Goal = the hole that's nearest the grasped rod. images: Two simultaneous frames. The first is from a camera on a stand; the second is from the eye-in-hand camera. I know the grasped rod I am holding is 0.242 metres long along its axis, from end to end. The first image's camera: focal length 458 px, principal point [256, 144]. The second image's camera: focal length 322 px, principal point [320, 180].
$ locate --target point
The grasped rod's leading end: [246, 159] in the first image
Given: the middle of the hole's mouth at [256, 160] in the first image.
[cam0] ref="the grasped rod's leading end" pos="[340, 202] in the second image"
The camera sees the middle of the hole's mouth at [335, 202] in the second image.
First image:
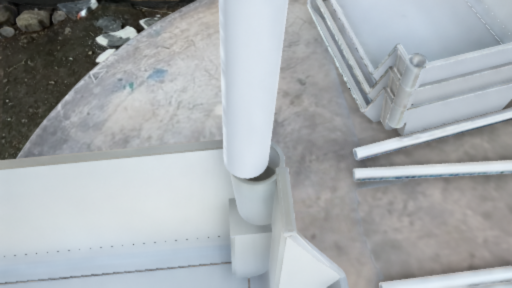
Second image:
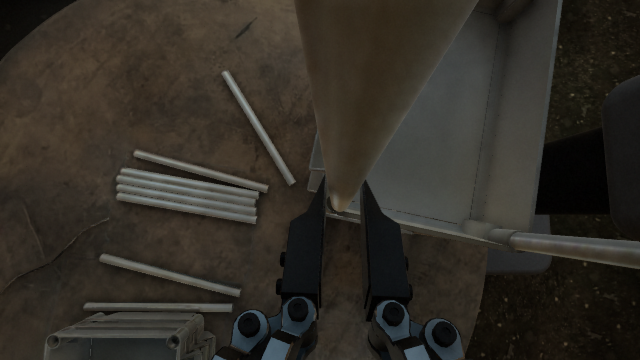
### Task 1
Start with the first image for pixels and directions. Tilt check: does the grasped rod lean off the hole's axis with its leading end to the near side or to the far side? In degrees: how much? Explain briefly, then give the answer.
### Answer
Leading end at [246, 159]
50 mm back along its center line: [251, 45]
If it were straight, that would be at [229, 44]
The difference has a component of 2.8 px to the near side
At about 3.08 px/mm, that's 2.8 / 3.08 = 0.9 mm
Its tail end leans asin(0.9 / 50) = 1° that way, so its leading end points to the far side
So: 1 deg to the far side
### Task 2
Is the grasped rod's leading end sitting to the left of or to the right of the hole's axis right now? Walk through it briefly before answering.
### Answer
Leading end at [246, 159], hole at [256, 160]
Gap along the axis ≈ 2.0 mm
Pushed straight in, it lands at [246, 162]
Its miss has a component of 10.2 px left
Scale that way ≈ 3.09 px/mm
Offset = 10.2 / 3.09 = 3.3 mm
So: left
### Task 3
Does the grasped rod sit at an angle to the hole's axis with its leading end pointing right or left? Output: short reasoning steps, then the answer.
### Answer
Leading end at [246, 159]
50 mm back along its center line: [251, 45]
If it were straight, that would be at [229, 44]
The difference has a component of 21.5 px right
At about 4.37 px/mm, that's 21.5 / 4.37 = 4.9 mm
Its tail end leans asin(4.9 / 50) = 6° that way, so its leading end points left
So: left
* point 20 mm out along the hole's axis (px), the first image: [252, 124]
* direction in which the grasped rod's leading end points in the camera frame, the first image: [-0.04, 0.55, 0.83]
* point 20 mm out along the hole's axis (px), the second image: [338, 201]
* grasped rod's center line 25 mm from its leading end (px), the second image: [340, 200]
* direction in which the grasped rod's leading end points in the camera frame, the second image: [0.05, 0.14, 0.99]
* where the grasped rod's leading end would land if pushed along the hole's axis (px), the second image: [339, 202]
